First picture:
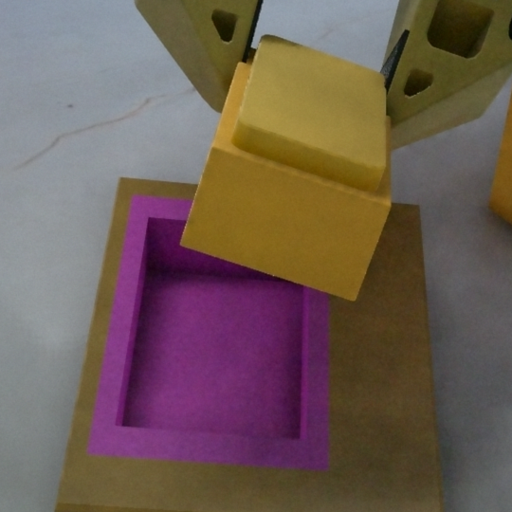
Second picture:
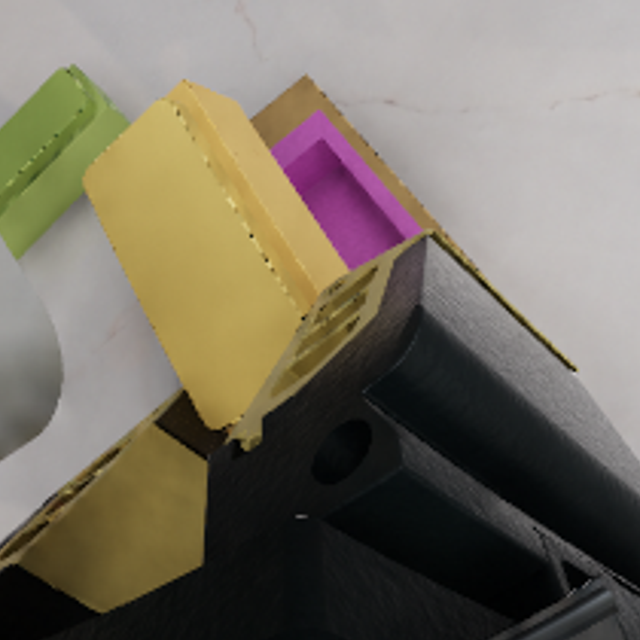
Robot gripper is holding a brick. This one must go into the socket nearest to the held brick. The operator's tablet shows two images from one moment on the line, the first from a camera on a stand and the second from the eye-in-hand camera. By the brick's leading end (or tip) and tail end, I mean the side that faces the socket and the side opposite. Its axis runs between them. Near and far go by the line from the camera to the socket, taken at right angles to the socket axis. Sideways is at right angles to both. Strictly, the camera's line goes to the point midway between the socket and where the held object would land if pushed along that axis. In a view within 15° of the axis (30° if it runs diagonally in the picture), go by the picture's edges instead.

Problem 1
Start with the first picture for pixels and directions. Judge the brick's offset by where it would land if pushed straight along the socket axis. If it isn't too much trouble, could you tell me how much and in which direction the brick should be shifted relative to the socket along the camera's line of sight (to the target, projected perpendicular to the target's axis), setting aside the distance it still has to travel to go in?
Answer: 2.8 mm toward the camera
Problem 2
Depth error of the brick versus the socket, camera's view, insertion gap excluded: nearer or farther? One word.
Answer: farther
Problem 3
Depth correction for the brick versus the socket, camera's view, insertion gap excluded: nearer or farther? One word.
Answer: nearer
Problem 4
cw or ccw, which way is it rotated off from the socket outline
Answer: cw
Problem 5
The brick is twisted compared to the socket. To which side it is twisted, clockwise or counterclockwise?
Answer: Clockwise
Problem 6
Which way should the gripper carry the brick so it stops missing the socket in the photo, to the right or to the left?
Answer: It should carry it to the left.
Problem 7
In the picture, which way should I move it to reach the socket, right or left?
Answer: left
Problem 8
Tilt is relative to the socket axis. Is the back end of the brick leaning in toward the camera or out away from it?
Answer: away
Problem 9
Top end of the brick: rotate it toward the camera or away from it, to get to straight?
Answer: Toward
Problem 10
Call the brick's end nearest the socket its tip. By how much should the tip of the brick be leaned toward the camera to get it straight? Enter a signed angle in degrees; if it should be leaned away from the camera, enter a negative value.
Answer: -12°
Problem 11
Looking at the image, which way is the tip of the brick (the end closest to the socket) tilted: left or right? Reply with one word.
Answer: left
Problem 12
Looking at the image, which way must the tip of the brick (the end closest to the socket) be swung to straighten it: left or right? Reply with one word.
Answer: right
